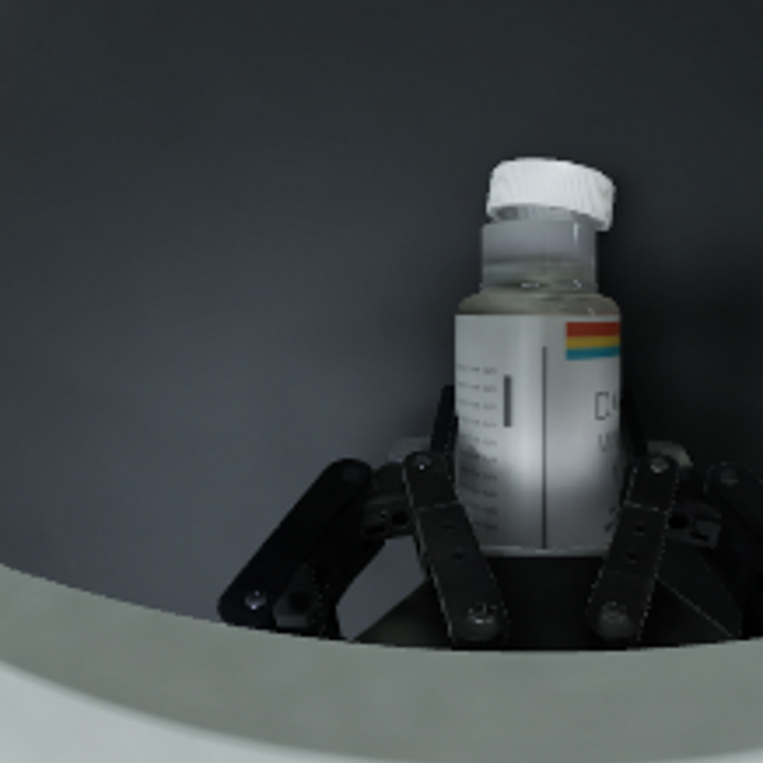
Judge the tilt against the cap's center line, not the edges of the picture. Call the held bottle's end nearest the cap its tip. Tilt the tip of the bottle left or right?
Right
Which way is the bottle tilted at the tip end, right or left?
Left
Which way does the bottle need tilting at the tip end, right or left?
Right
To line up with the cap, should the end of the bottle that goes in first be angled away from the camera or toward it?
away
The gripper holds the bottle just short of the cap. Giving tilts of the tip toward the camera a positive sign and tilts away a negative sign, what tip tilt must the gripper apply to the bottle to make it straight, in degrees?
-5°
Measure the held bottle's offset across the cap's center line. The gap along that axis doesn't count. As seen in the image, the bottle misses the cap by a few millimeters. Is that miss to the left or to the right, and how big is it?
To the left, 2.5 mm
